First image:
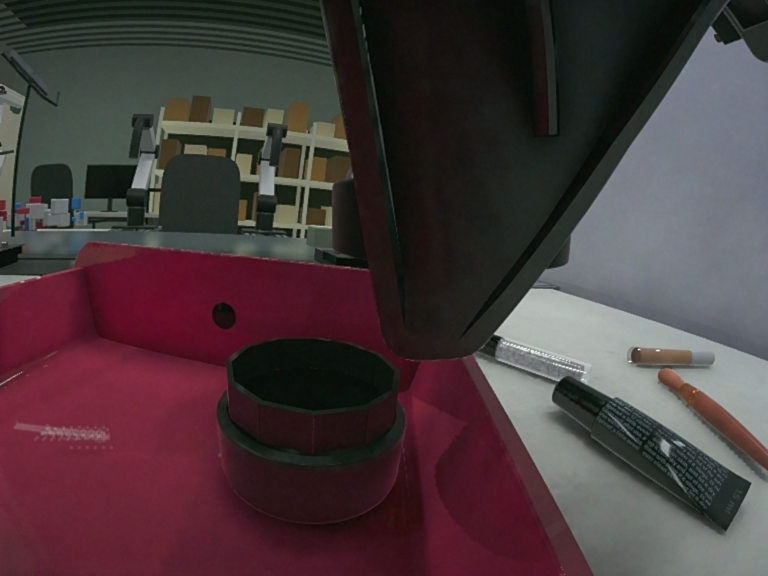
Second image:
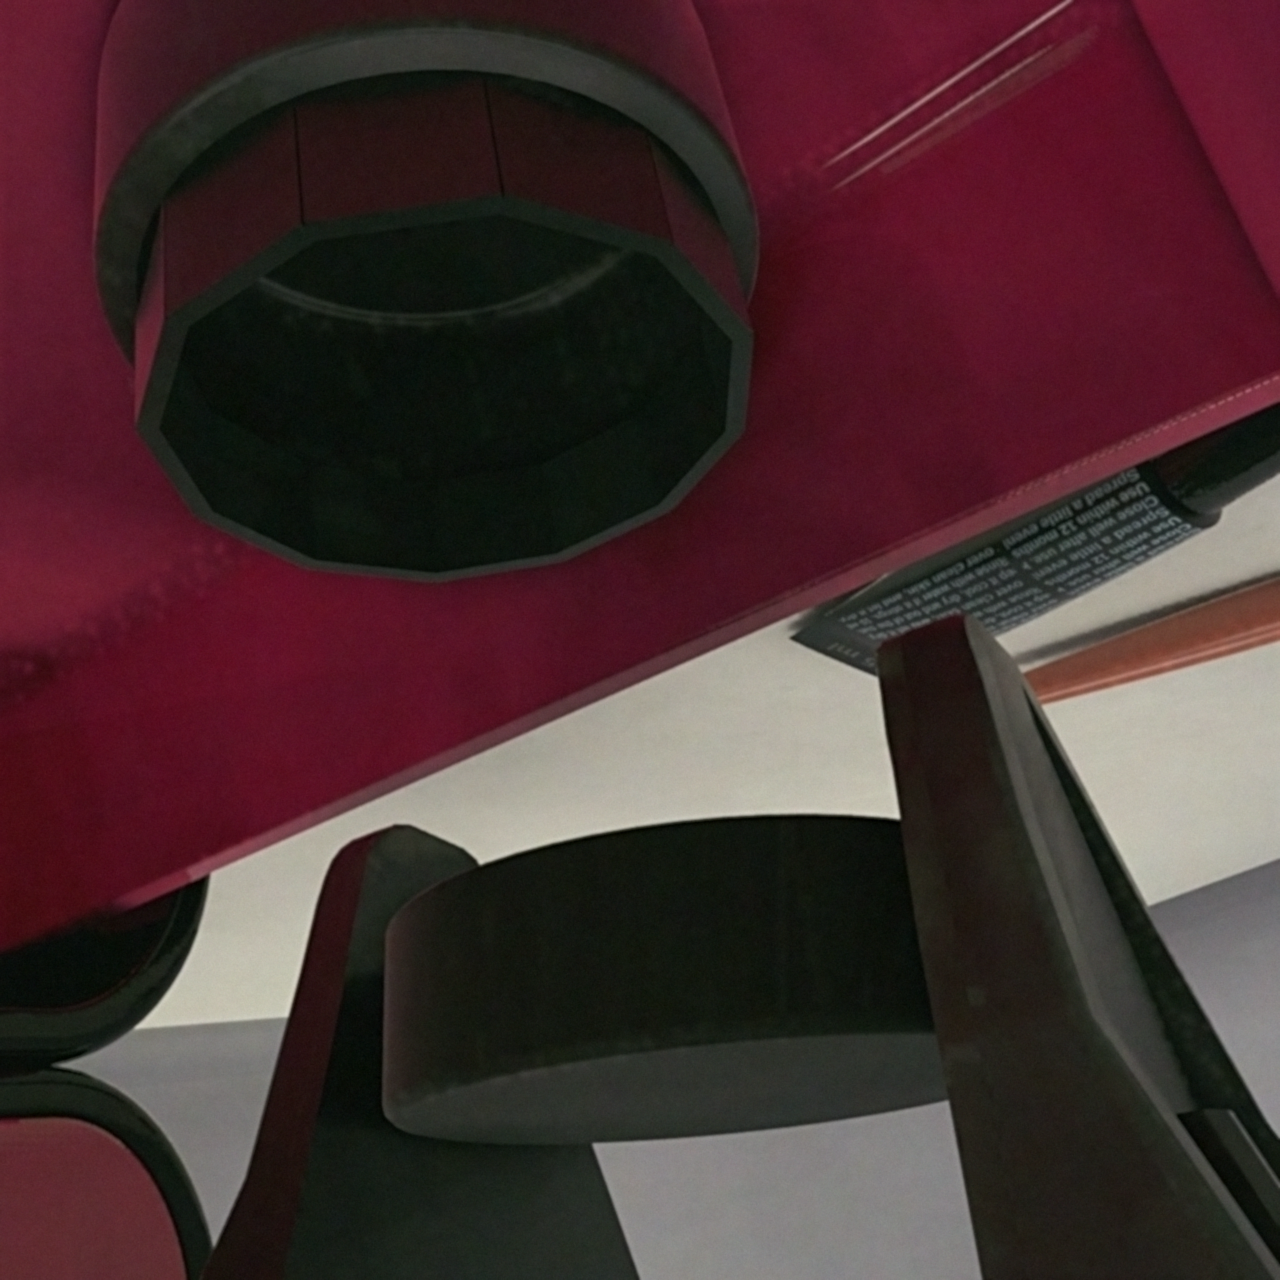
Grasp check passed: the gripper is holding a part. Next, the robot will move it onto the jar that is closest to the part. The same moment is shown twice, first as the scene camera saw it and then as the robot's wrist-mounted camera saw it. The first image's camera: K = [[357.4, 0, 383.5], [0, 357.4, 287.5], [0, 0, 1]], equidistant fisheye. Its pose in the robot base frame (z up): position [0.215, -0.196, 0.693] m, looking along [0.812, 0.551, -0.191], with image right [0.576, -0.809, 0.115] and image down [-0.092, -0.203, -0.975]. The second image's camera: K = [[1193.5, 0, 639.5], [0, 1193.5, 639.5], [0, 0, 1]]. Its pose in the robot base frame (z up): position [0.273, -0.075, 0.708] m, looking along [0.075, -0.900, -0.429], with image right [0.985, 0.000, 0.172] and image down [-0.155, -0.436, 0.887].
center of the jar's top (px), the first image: (313, 367)
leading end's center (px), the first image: (450, 250)
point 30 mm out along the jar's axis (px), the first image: (323, 237)
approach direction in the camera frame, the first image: [-0.11, 0.97, 0.19]
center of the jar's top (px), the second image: (461, 430)
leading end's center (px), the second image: (702, 919)
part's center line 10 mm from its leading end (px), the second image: (716, 1054)
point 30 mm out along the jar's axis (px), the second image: (517, 849)
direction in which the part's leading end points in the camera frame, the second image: [-0.08, -0.87, 0.48]
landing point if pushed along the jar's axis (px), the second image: (634, 574)
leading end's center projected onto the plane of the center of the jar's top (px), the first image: (428, 387)
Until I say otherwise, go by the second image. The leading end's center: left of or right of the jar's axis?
right
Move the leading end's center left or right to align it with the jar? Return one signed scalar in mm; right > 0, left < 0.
-11.2
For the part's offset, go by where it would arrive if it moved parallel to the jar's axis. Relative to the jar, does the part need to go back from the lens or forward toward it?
Forward toward the lens, 24.5 mm.
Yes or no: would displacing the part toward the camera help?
Yes
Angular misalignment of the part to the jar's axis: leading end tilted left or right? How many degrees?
5 degrees right
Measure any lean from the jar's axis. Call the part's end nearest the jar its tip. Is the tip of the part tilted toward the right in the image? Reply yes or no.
yes
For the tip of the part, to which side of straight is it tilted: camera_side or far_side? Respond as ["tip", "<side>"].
["tip", "far_side"]
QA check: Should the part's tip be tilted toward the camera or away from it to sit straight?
The tip should be tilted 3° toward the camera.
